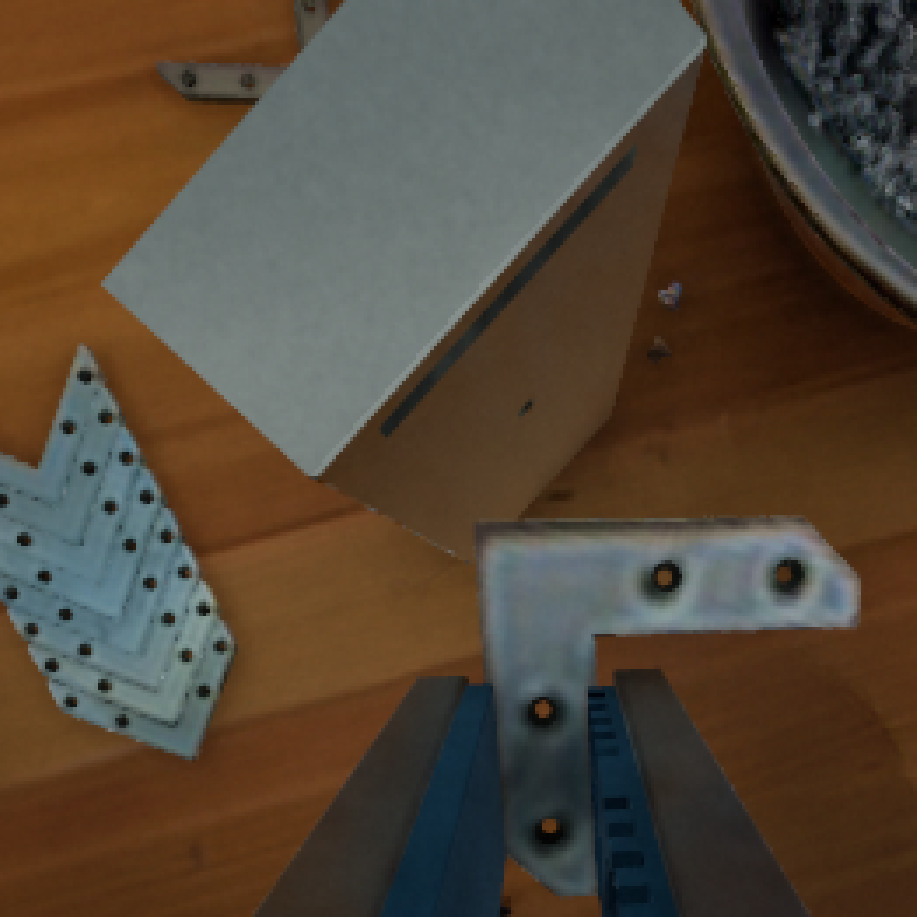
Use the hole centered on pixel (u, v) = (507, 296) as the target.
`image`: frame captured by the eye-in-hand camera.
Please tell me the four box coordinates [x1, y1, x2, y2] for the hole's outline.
[377, 142, 637, 438]
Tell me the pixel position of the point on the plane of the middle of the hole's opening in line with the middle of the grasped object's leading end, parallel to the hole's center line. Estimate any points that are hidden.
[376, 428]
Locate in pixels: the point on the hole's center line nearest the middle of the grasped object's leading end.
[597, 392]
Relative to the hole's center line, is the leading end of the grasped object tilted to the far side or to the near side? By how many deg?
0°
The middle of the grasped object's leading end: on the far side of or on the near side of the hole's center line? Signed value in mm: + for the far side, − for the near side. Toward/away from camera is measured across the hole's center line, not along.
-5.1
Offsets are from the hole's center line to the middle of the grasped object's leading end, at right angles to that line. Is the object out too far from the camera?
No
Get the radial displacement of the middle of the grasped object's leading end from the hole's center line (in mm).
20.6
